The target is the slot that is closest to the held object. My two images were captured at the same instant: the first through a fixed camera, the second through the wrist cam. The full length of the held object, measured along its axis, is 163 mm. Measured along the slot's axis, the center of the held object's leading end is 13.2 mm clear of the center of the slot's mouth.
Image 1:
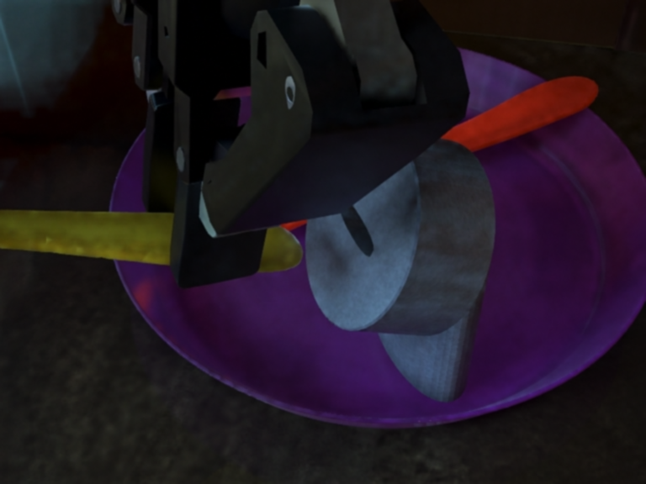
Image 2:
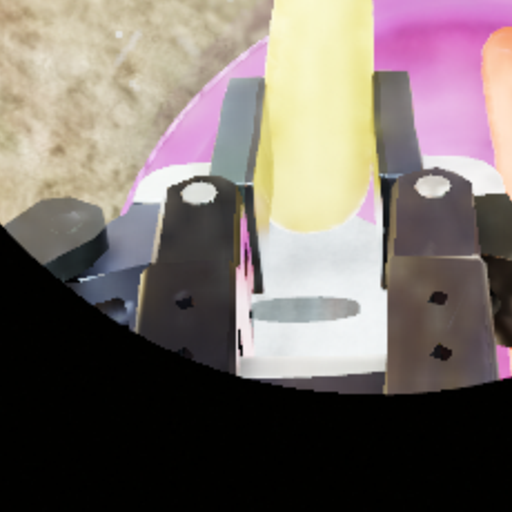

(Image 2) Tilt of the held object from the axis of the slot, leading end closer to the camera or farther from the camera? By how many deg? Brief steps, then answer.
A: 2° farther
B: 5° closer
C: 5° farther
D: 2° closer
If it were straight, the held object would be seen about 40° from end-on
It's seen about 42° from end-on
Its tail end leans 42 - 40 = 2° farther from the camera, so its leading end points closer to the camera
Final answer: D

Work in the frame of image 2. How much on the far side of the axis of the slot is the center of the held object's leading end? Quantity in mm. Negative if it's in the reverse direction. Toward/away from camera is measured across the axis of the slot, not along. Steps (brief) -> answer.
Image 2: leading end at (311, 230), slot at (303, 309)
Image 1: leading end at (299, 245), slot at (356, 226)
Let g be the gap along the axis, d the offset away from image 2's camera, and s the offset to the right in image 2
s ≈ -0.3 mm
In image 2 it looks 15.8 mm out along the axis: 0.58 g + 0.82 d = 15.8
In image 1 it looks 14.8 mm out along the axis: 0.85 g + 0.37 d + 0.38 s = 14.8
Solving: g = 13.2 mm, d = 9.9 mm
Final answer: 9.9
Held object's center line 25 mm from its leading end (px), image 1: (216, 242)
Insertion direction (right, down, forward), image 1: [0.86, 0.11, 0.50]
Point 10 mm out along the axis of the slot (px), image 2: (307, 280)
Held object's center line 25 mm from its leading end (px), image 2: (312, 140)
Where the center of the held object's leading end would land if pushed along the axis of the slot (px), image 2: (307, 270)
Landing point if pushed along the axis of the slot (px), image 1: (339, 250)

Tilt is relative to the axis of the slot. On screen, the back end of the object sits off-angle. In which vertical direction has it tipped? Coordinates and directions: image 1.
Down

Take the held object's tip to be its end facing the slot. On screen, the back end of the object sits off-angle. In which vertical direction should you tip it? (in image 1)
Up

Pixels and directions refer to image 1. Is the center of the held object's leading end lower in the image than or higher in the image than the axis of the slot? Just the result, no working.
Lower

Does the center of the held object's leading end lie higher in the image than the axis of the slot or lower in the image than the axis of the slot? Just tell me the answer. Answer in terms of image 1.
Lower
